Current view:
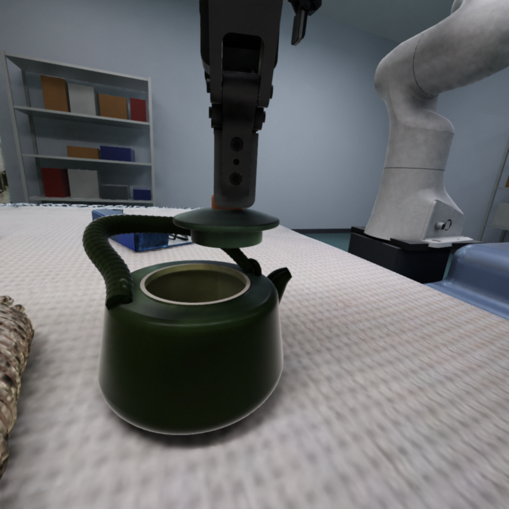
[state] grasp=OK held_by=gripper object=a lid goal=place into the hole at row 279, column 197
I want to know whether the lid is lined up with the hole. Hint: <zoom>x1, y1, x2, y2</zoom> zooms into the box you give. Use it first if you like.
<zoom>50, 120, 300, 370</zoom>
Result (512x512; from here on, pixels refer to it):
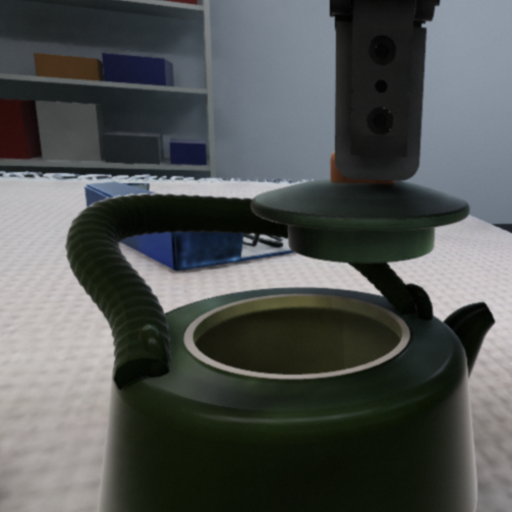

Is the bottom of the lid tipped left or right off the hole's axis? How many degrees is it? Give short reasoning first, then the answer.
Bottom at (362, 244)
10 mm back along its center line: (362, 210)
If it were straight, that would be at (363, 210)
The difference has a component of 1.0 px left
At about 3.5 px/mm, that's 1.0 / 3.5 = 0.3 mm
Its back end leans asin(0.3 / 10) = 2° that way, so its bottom points right
Answer: right, 2°

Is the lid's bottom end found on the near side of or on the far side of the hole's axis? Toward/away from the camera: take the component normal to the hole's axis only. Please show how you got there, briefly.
Bottom at (362, 244), hole at (301, 327)
Gap along the axis ≈ 17.7 mm
Pushed straight in, it lands at (360, 302)
Its miss has a component of 26.4 px to the far side
Scale that way ≈ 1.26 px/mm
Offset = 26.4 / 1.26 = 21.0 mm
Answer: far side

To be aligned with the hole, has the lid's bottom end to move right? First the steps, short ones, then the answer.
Bottom at (362, 244), hole at (301, 327)
Gap along the axis ≈ 17.7 mm
Pushed straight in, it lands at (360, 302)
Its miss has a component of 57.4 px right
Scale that way ≈ 3.61 px/mm
Offset = 57.4 / 3.61 = 15.9 mm
Answer: no

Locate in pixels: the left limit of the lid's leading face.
(288, 244)

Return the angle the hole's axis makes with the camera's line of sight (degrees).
68°

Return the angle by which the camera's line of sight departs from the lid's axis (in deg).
77°

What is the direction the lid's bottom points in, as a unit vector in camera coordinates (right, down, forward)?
[-0.04, 0.96, 0.28]

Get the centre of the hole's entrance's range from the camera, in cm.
14.6 cm

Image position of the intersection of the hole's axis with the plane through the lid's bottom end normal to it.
(302, 262)
